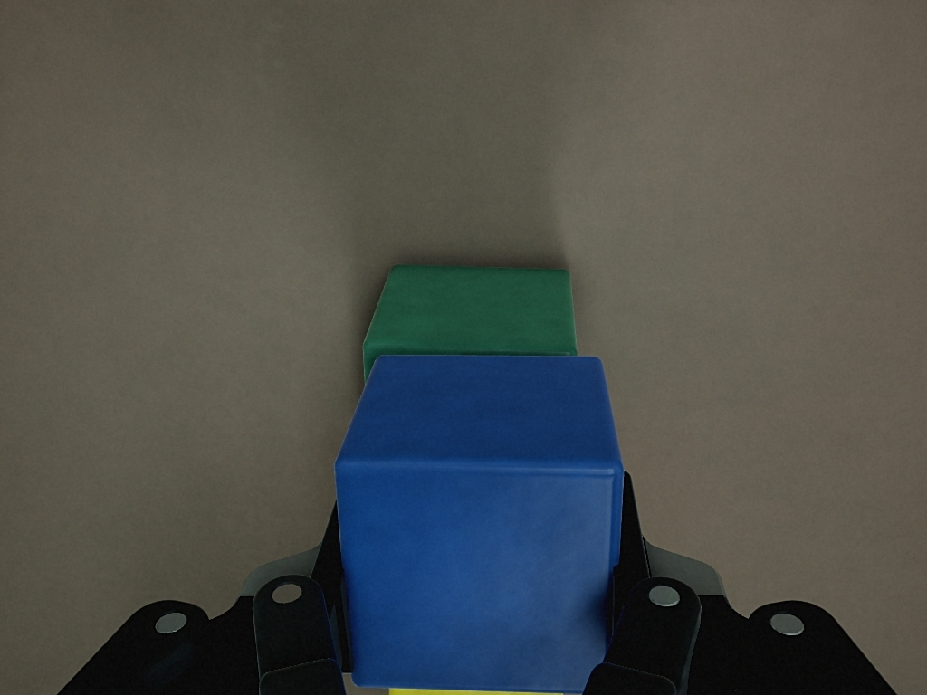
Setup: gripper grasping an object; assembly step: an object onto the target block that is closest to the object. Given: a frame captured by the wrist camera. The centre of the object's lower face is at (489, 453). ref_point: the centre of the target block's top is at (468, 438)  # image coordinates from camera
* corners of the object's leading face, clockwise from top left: (375, 352), (602, 353), (594, 547), (386, 542)
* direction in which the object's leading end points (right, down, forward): [0.06, -0.37, 0.93]
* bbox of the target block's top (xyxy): [361, 343, 577, 525]

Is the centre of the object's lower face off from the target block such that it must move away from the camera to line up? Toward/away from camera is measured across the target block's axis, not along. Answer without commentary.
yes

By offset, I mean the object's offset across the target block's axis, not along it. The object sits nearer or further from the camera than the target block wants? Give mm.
Nearer, 3.3 mm.

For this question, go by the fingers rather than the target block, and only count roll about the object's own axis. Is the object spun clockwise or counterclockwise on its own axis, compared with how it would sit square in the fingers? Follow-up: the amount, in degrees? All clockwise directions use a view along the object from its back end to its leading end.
1° clockwise
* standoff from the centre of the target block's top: 0.0102 m

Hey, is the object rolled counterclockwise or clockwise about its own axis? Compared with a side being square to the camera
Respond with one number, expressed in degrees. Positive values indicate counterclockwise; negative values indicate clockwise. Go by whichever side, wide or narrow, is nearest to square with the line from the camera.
4

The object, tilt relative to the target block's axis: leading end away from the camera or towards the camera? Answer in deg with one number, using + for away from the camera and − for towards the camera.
5

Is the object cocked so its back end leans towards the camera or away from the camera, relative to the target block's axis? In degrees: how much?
5° towards
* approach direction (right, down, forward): [0.07, -0.46, 0.89]

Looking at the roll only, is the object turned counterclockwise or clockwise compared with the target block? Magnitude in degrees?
1° counterclockwise
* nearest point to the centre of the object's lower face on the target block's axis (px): (465, 462)
